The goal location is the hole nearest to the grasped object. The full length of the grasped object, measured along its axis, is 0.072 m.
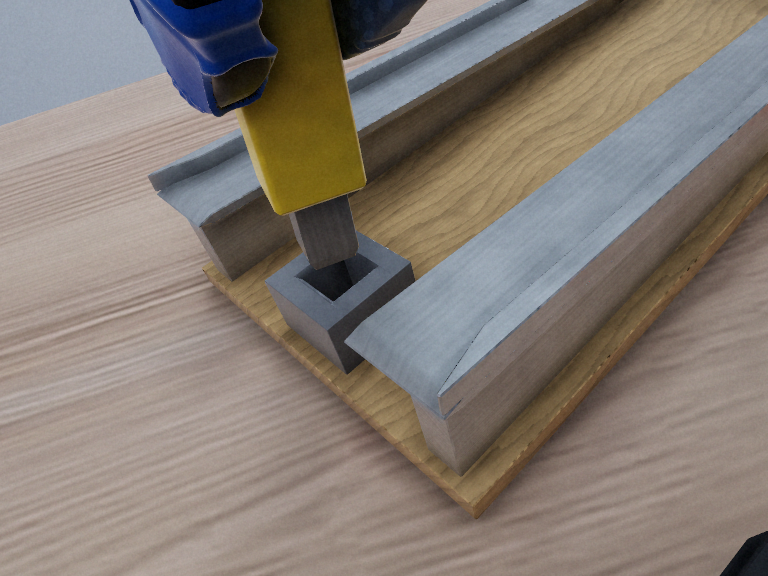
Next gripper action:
Swing the grasped object's top 5 degrees left and 5 degrees closer to the camera, pivoting on its lower end. Turn it 19 degrees counterclockwise, as seen from its top. Shift the grasped object 5.3 mm farther from the camera. Then push it straight in.
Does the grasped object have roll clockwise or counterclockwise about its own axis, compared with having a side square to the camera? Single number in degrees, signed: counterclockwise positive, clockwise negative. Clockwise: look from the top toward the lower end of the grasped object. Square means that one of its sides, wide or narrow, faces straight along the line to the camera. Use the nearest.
9
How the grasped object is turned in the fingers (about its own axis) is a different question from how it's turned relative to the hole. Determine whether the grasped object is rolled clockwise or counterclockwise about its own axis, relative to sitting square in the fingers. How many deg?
22 degrees clockwise
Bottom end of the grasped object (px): [330, 253]
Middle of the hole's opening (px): [335, 271]
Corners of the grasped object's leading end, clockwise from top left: [302, 249], [343, 234], [358, 256], [315, 273]
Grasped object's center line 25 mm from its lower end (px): [304, 157]
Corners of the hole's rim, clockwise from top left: [296, 276], [339, 243], [376, 266], [331, 301]
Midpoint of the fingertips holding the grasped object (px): [268, 66]
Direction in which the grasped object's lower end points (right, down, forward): [0.16, 0.76, 0.63]
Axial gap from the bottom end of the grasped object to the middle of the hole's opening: 10.5 mm
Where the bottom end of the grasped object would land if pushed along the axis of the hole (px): [341, 283]
